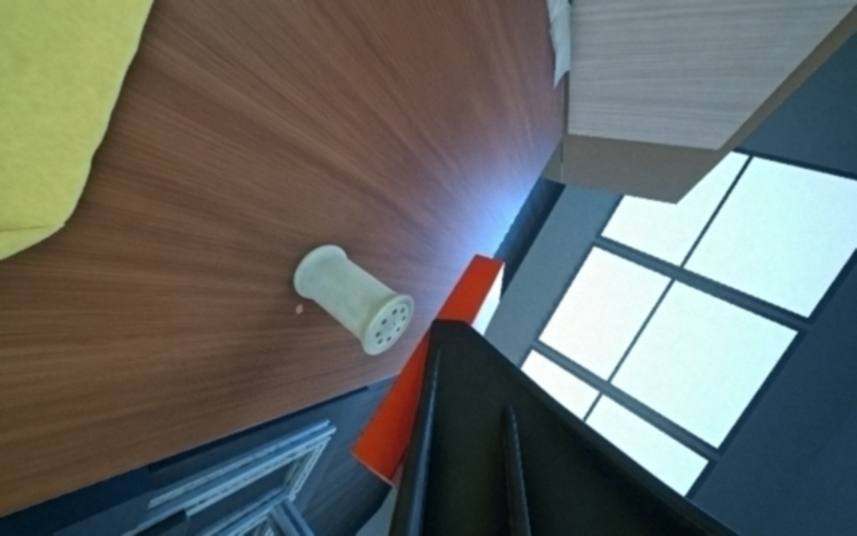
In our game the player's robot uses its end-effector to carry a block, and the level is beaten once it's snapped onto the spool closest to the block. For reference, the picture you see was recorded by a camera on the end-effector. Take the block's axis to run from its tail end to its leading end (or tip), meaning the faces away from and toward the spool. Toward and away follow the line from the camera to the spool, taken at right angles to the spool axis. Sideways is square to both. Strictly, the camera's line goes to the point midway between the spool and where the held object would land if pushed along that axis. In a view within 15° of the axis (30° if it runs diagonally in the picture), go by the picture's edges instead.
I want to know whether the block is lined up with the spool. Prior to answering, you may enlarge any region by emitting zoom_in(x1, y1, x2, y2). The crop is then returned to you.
zoom_in(290, 246, 580, 536)
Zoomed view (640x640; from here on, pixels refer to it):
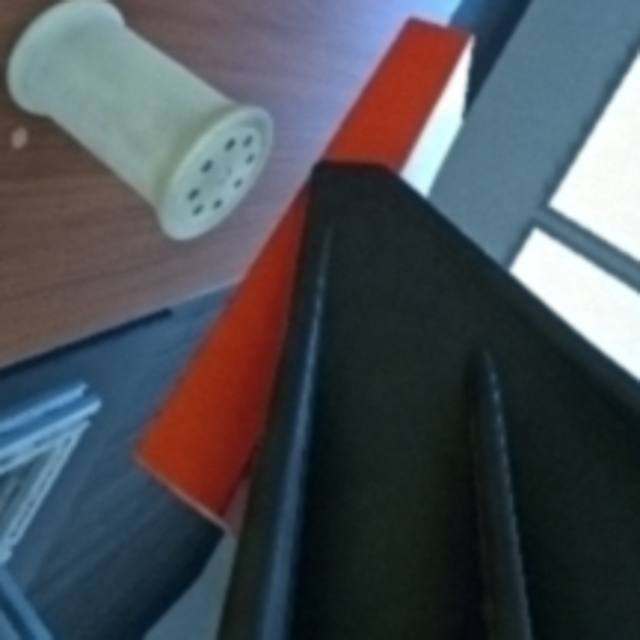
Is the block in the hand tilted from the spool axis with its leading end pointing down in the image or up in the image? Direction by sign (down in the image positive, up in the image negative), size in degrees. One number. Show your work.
Leading end at (311, 223)
10 mm back along its center line: (362, 246)
If it were straight, that would be at (357, 257)
The difference has a component of 11.9 px up in the image
At about 5.95 px/mm, that's 11.9 / 5.95 = 2.0 mm
Its tail end leans asin(2.0 / 10) = 12° that way, so its leading end points down in the image
=> 12
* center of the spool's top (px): (224, 176)
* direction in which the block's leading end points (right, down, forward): [-0.87, -0.29, 0.40]
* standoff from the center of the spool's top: 19.8 mm
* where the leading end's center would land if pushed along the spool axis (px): (232, 163)
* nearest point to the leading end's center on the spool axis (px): (303, 237)
